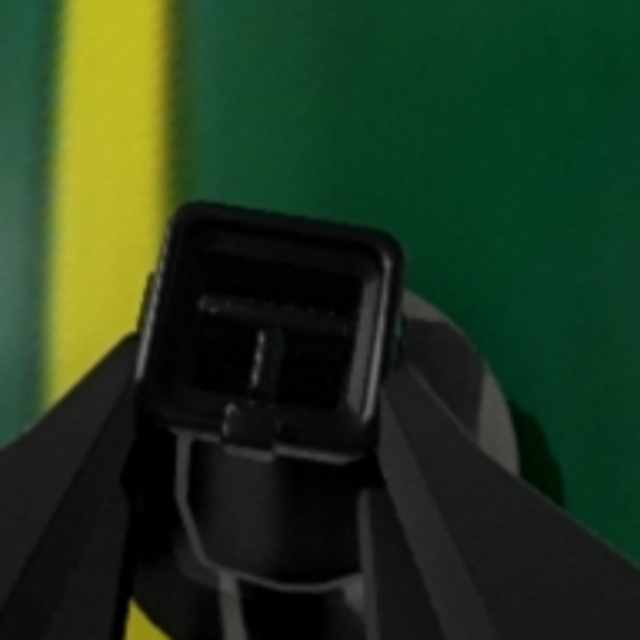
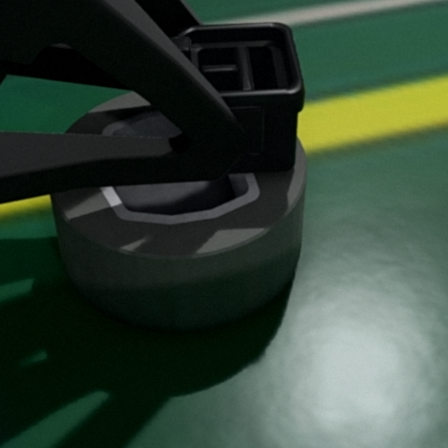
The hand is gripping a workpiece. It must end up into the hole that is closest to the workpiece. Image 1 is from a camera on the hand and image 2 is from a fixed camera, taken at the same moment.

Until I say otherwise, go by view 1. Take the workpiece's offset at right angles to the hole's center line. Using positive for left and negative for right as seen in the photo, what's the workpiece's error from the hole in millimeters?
+5 mm
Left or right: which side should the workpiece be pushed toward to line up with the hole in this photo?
right
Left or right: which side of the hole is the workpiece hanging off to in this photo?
left
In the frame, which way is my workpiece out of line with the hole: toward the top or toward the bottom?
top
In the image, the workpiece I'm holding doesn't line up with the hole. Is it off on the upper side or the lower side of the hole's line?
upper
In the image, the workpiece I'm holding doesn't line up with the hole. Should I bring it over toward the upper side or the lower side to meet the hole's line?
lower
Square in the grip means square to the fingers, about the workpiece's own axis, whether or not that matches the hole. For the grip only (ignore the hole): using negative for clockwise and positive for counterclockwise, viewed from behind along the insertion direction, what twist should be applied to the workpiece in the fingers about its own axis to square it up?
8°
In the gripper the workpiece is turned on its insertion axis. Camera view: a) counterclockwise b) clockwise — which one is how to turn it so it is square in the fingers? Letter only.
a
